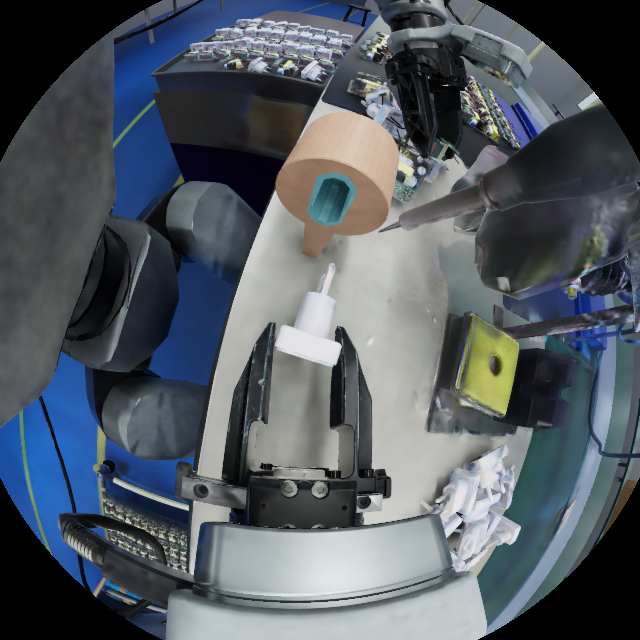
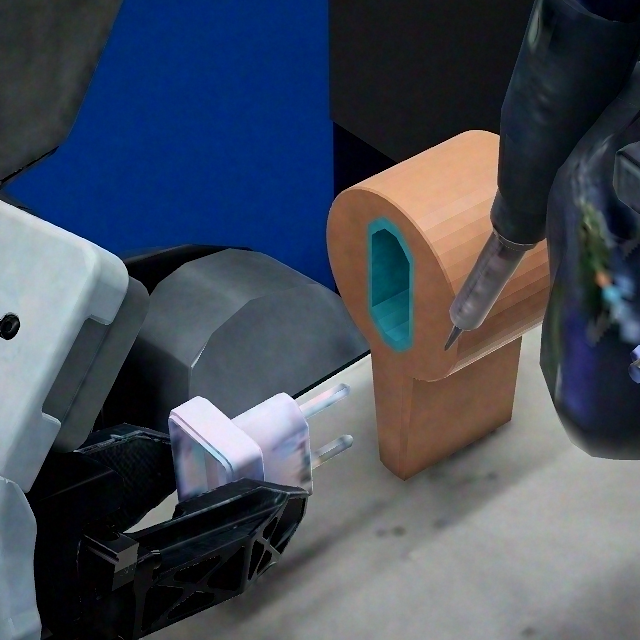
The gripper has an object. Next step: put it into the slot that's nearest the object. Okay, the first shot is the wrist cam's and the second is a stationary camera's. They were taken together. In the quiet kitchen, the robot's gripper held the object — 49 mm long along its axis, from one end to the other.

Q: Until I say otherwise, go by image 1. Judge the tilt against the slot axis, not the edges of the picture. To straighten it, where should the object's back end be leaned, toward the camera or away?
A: It should be leaned toward the camera.

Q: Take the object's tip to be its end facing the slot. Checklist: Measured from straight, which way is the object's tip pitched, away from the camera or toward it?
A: The tip is pitched 2° toward the camera.

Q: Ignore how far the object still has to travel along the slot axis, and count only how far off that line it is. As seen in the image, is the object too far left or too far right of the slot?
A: Too far right

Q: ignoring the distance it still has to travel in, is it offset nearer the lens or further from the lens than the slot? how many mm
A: further from the lens, 24 mm

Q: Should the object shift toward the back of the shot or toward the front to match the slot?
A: Toward the front
